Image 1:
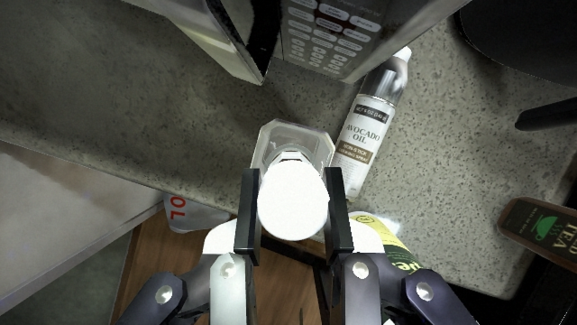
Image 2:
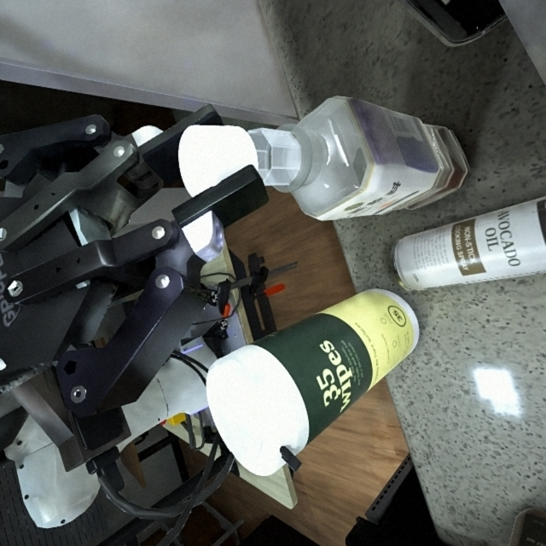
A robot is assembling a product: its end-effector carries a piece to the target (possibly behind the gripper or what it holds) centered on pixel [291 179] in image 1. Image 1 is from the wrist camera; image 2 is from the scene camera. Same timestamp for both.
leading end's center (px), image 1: (291, 191)
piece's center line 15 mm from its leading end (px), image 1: (292, 203)
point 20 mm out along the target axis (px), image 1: (291, 189)
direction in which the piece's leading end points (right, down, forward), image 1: [-0.01, -0.22, 0.98]
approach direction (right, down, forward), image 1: [0.01, -0.15, 0.99]
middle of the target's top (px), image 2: (255, 158)
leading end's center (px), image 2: (236, 164)
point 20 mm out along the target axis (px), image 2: (218, 155)
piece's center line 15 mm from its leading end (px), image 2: (207, 165)
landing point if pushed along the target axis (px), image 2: (251, 165)
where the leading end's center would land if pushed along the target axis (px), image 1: (291, 186)

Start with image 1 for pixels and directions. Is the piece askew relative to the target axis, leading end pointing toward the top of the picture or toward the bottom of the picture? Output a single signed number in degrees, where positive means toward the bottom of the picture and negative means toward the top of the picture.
-4

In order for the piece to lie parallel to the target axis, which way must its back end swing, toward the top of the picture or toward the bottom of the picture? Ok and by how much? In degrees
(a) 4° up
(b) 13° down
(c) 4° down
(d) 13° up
a

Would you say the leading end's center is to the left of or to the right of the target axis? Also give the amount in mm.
0.4 mm right

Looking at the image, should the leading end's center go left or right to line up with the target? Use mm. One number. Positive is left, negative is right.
0.4

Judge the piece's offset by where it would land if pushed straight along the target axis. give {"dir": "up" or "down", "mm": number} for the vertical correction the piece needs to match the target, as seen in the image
{"dir": "up", "mm": 4.0}

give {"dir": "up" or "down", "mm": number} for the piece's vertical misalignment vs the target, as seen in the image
{"dir": "down", "mm": 4.0}

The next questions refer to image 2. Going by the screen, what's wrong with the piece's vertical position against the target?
It's low

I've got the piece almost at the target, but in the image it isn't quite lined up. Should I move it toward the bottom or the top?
top
